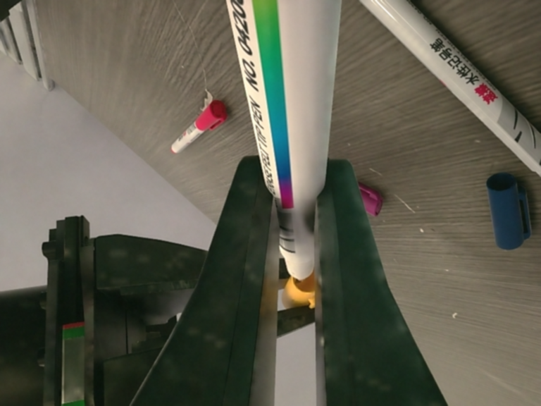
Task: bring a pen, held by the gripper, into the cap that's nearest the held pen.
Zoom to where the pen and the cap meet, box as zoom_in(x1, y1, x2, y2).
zoom_in(240, 230, 340, 330)
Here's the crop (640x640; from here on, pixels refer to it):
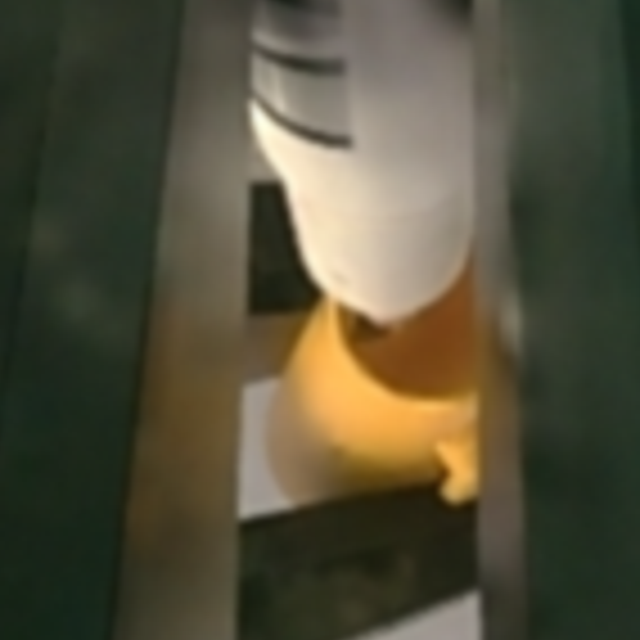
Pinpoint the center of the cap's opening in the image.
(431, 308)
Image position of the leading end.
(389, 310)
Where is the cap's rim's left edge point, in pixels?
(345, 307)
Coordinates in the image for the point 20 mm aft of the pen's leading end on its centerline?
(383, 208)
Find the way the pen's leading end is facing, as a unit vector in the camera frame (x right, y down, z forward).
[0.08, 0.40, 0.91]
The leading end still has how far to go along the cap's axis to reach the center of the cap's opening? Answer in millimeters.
Can't tell exactly from nearly end-on: about 0 to 11 mm. A side view would settle it.
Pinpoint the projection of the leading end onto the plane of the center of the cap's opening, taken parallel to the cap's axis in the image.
(387, 315)
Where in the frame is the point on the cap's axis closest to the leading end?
(433, 303)
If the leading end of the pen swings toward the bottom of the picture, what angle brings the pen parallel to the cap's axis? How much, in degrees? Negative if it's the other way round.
-1
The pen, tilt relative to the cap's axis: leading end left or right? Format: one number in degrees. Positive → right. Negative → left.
+7
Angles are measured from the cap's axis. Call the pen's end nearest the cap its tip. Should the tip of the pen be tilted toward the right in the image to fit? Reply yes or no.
no
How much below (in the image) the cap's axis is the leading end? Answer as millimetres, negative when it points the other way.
+0.4
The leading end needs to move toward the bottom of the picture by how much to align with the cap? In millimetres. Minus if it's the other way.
-0.4
